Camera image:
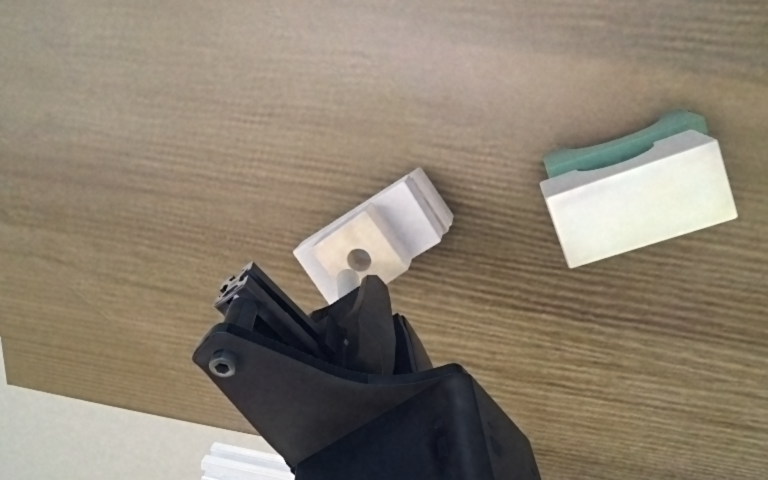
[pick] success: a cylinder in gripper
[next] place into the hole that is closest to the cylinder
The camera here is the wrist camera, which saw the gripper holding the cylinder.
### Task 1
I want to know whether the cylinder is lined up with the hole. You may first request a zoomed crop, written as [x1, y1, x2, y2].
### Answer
[310, 210, 410, 310]
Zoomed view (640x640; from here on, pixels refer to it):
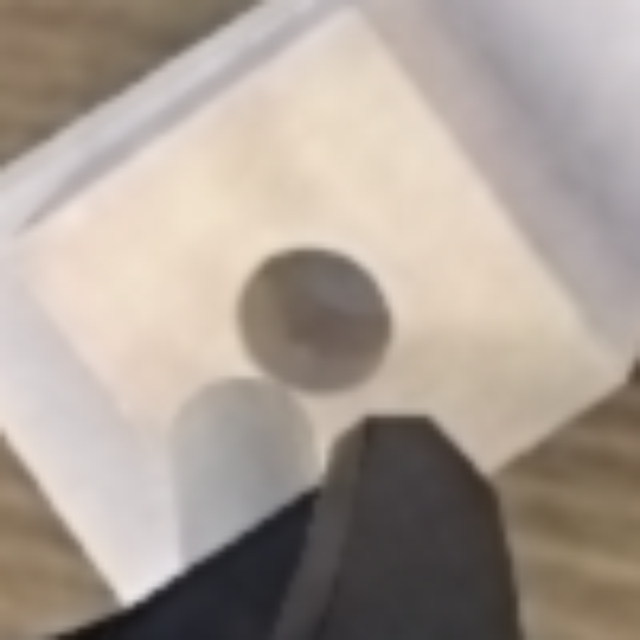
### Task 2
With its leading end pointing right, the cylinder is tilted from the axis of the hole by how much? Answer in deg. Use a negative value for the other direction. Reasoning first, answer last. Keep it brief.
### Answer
Leading end at (240, 443)
10 mm back along its center line: (253, 521)
If it were straight, that would be at (199, 508)
The difference has a component of 51.7 px right
At about 17.22 px/mm, that's 51.7 / 17.22 = 3.0 mm
Its back end leans asin(3.0 / 10) = 17° that way, so its leading end points left
=> -17
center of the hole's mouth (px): (313, 323)
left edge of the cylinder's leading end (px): (166, 448)
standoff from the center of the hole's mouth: 16.0 mm
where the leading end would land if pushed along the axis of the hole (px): (299, 349)
